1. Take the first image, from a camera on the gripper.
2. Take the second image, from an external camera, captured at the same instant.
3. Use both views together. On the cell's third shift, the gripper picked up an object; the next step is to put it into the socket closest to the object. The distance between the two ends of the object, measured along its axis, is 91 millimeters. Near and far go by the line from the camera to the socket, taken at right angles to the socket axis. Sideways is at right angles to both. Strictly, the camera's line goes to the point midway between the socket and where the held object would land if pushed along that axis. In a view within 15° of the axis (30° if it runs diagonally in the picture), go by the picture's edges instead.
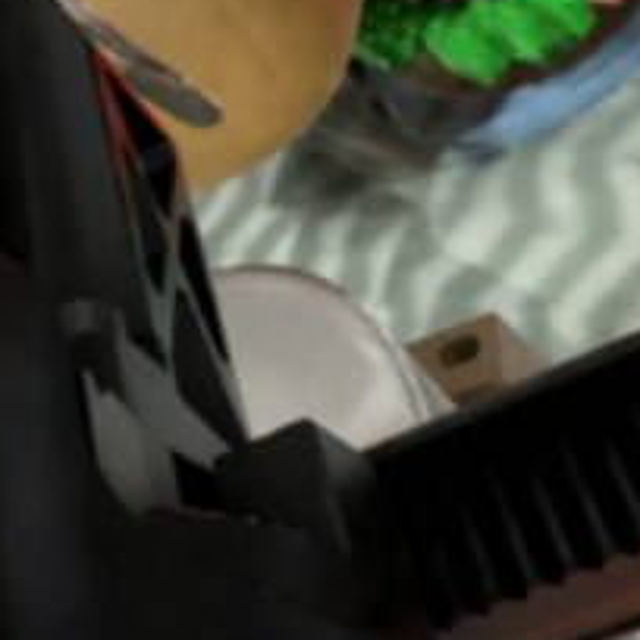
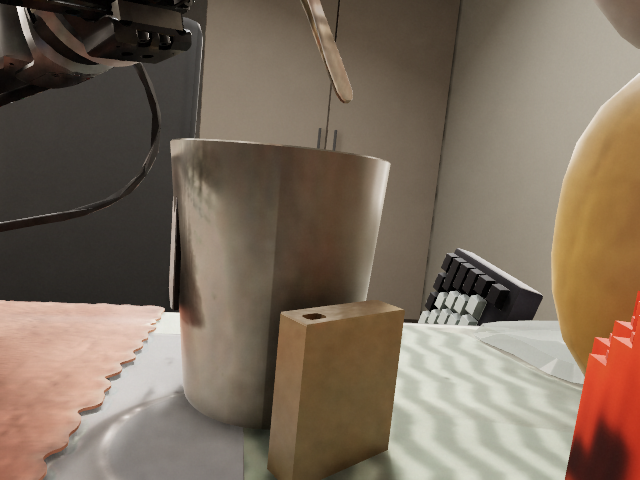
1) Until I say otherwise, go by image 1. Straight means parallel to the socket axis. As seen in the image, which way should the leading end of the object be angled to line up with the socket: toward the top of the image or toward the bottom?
bottom

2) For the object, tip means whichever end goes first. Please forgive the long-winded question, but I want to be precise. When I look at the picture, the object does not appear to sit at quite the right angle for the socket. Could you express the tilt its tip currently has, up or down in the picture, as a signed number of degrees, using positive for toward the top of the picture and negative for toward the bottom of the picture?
+5°

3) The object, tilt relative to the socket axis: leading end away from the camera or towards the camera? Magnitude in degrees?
28° away

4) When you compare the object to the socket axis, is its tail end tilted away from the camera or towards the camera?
towards

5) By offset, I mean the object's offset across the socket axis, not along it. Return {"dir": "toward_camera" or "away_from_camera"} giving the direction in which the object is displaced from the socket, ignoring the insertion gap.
{"dir": "away_from_camera"}

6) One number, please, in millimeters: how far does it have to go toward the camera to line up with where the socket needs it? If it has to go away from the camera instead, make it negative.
+3.8 mm
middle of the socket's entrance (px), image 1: (459, 351)
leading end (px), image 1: (213, 120)
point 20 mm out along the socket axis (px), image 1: (394, 290)
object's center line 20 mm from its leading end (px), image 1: (154, 80)
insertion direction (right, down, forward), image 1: [0.64, 0.57, 0.52]
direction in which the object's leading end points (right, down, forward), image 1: [0.45, 0.27, 0.85]
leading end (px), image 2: (347, 101)
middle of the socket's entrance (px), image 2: (314, 316)
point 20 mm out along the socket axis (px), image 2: (320, 253)
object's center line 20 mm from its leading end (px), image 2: (324, 40)
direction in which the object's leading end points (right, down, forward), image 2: [0.33, 0.94, -0.11]
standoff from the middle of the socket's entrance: 65.4 mm
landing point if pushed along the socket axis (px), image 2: (325, 318)
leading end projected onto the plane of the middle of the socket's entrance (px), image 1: (446, 341)

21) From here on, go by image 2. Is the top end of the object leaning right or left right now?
Left

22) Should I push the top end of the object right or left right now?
Right

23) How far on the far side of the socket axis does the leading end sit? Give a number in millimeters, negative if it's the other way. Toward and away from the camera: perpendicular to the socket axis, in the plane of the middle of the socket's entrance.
-0.9
